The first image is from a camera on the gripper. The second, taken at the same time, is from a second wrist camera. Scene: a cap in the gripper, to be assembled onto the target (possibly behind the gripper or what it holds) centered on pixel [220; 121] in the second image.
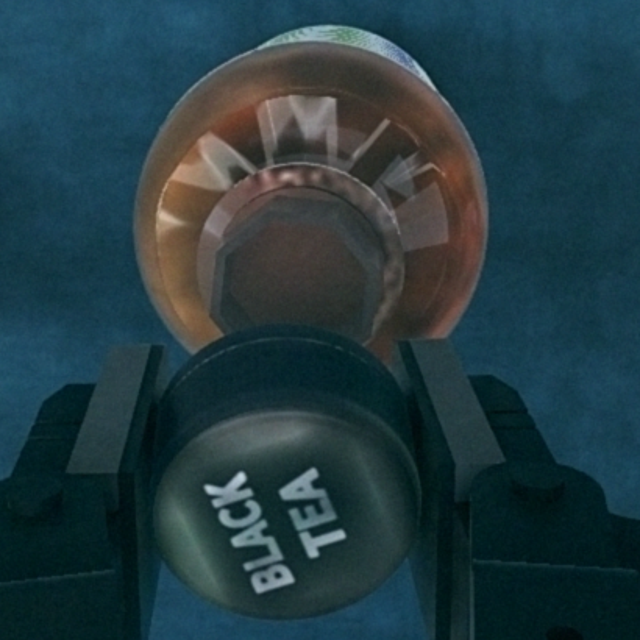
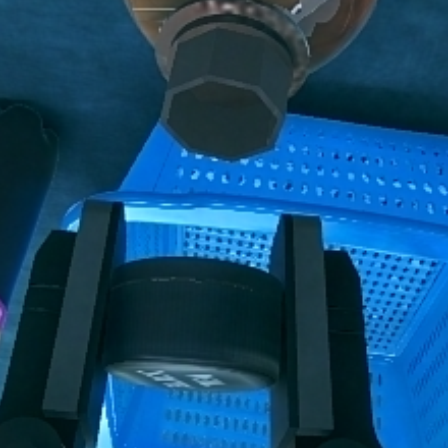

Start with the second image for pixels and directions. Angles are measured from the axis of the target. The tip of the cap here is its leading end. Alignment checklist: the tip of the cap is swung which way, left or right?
left
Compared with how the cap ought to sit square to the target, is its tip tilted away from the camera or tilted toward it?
Toward it
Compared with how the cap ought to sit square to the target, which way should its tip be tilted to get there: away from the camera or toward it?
Away from the camera
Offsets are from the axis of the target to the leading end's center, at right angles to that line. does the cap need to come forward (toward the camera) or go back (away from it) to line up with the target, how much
forward, 9.4 mm
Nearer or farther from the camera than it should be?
farther
